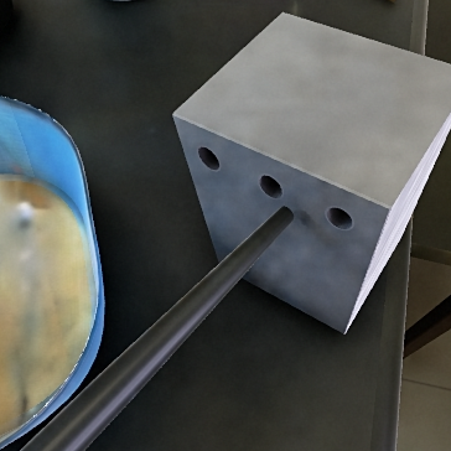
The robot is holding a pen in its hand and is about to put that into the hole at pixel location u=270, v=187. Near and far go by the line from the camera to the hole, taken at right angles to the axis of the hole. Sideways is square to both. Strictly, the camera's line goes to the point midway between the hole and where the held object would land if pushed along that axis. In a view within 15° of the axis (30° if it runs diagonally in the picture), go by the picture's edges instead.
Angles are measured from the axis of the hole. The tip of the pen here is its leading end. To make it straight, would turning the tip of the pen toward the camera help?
Yes

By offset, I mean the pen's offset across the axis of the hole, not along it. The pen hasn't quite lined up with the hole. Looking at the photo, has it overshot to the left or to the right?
It has overshot to the right.

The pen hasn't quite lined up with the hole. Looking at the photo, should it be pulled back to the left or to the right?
It should be pulled back to the left.

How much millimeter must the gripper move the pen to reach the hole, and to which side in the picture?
6.3 mm to the left

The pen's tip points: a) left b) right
b

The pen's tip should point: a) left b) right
a
